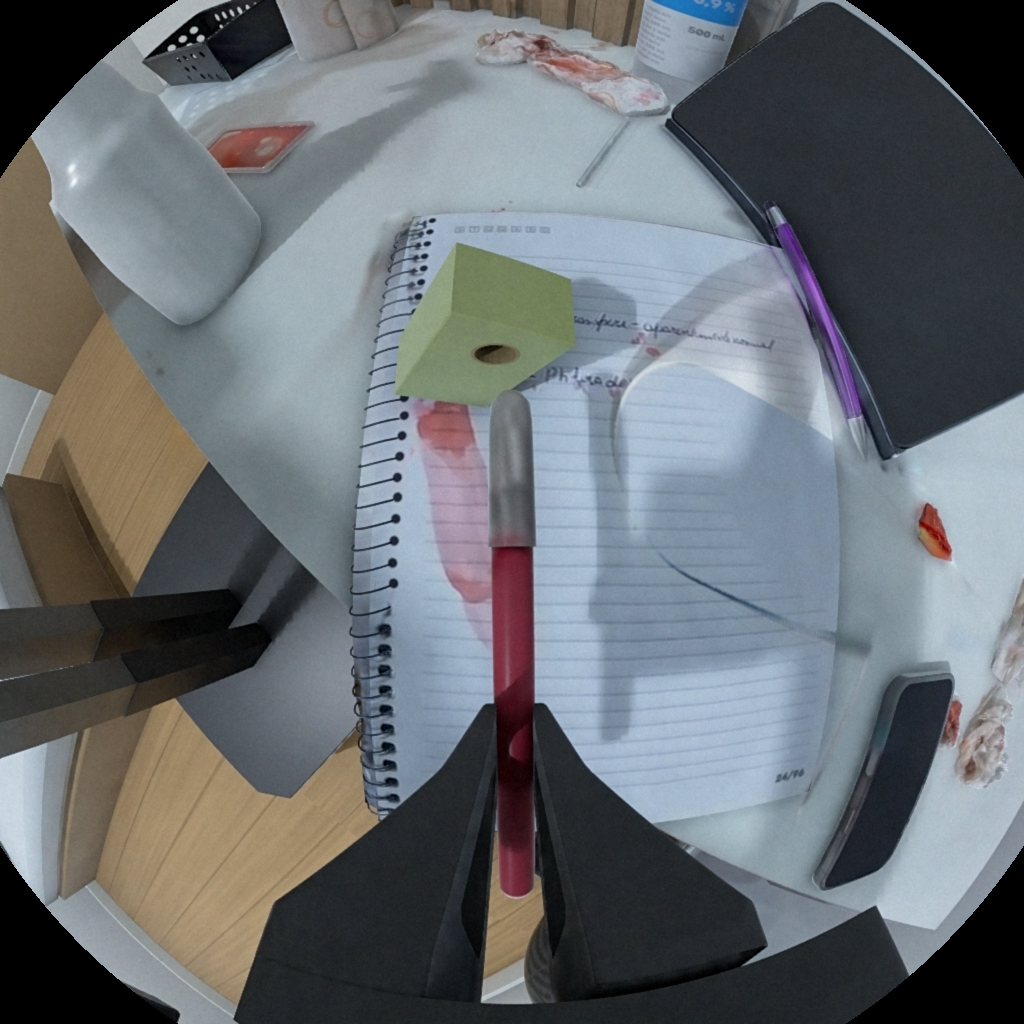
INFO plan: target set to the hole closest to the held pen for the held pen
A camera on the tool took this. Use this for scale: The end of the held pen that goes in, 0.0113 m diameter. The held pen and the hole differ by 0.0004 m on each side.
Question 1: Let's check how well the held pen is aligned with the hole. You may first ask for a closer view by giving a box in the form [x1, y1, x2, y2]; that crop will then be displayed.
[360, 300, 600, 540]
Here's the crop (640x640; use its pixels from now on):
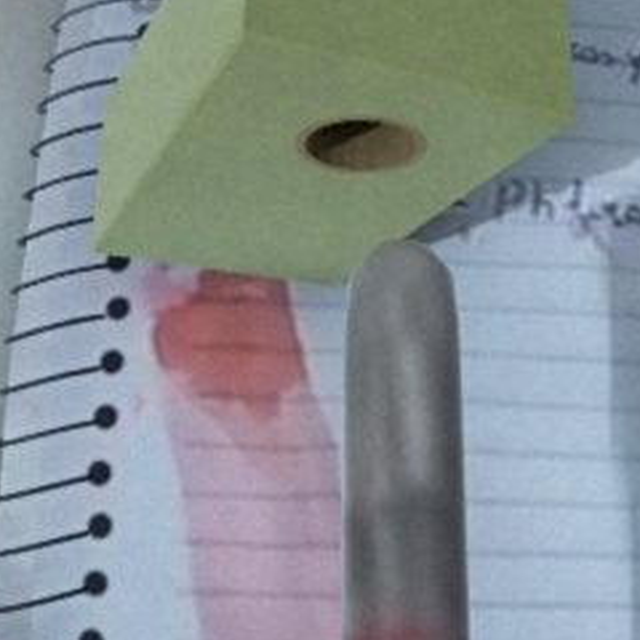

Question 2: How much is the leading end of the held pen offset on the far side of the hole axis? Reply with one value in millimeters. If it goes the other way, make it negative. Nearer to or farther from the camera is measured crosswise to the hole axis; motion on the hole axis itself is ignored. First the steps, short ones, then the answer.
Leading end at [400, 245], hole at [361, 146]
Gap along the axis ≈ 13.9 mm
Pushed straight in, it lands at [401, 123]
Its miss has a component of 23.1 px closer to the camera
Scale that way ≈ 4.27 px/mm
Offset = 23.1 / 4.27 = 5.4 mm
Answer: -5.4

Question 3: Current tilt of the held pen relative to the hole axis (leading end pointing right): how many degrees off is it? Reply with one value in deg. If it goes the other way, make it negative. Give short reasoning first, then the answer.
Leading end at [400, 245]
30 mm back along its center line: [404, 545]
If it were straight, that would be at [400, 546]
The difference has a component of 4.5 px right
At about 10.71 px/mm, that's 4.5 / 10.71 = 0.4 mm
Its rear end leans asin(0.4 / 30) = 1° that way, so its leading end points left
Answer: -1

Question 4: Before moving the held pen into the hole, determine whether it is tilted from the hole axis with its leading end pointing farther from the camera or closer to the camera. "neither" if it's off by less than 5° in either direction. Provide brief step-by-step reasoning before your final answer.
If it were straight, the held pen would be seen about 68° from end-on
It's seen about 66° from end-on
Its rear end leans 68 - 66 = 2° closer to the camera, so its leading end points farther from the camera
Answer: neither

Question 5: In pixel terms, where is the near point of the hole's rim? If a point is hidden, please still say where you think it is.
[360, 119]

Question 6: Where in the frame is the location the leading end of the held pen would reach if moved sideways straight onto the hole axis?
[359, 264]

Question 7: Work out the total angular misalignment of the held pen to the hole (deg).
2°
